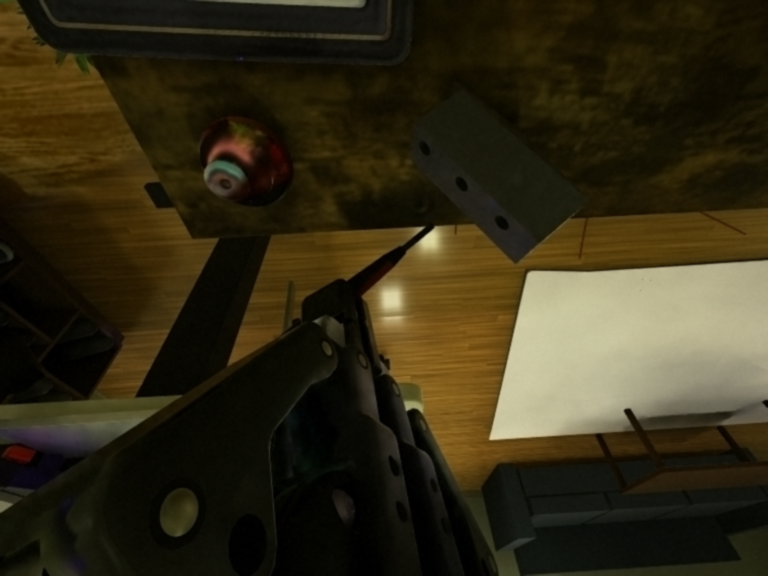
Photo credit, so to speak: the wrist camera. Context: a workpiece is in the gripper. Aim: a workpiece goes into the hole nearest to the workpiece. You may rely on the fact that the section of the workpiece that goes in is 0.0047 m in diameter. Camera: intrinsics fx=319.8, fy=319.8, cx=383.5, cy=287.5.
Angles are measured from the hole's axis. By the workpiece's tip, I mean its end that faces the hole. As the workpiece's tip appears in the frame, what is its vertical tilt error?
Tip tilted up
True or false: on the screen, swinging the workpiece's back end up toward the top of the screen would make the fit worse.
False
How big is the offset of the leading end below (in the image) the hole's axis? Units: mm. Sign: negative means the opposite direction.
6.3
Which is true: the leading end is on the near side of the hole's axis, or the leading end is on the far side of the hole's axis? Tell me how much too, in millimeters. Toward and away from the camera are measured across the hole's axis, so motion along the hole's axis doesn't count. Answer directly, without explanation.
2.7 mm to the far side
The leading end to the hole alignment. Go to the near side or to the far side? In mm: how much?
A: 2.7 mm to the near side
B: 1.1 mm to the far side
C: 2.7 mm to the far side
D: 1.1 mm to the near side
A
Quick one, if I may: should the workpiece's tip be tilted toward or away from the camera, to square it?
Away
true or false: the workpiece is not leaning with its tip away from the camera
true
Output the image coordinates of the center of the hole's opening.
(461, 184)
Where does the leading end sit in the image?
(432, 225)
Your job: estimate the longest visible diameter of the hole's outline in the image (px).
17
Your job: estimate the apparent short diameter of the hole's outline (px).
9
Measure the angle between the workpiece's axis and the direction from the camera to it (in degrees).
75
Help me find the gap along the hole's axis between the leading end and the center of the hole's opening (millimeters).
20.4
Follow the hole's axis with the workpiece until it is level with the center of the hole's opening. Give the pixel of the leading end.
(467, 197)
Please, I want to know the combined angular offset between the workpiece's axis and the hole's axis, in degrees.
7
